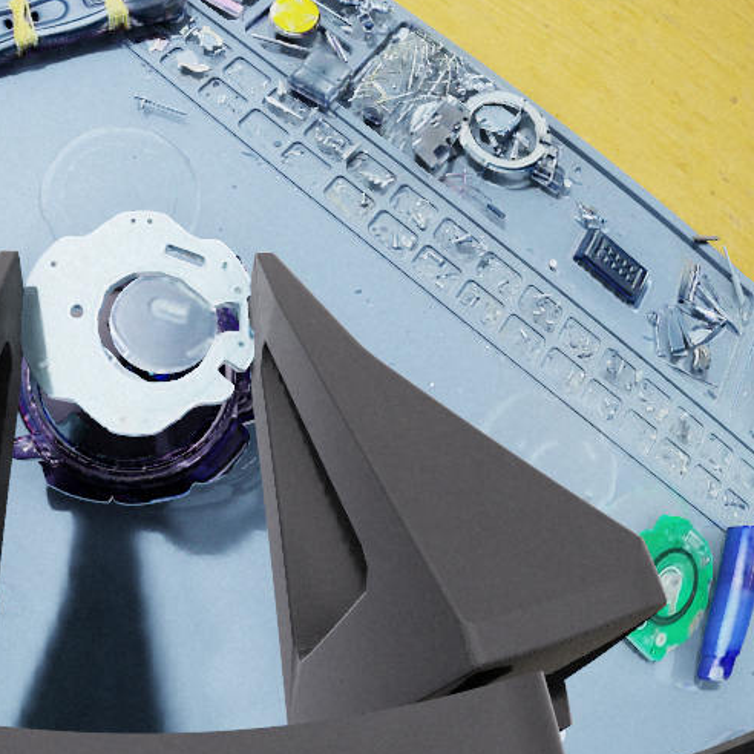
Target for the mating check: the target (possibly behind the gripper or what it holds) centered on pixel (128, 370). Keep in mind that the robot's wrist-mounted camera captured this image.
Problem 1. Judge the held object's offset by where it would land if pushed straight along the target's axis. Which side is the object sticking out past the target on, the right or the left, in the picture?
right
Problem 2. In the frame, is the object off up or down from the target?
up
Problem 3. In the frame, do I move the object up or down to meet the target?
down
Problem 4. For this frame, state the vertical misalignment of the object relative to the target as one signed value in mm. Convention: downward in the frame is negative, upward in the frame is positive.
+2.1 mm
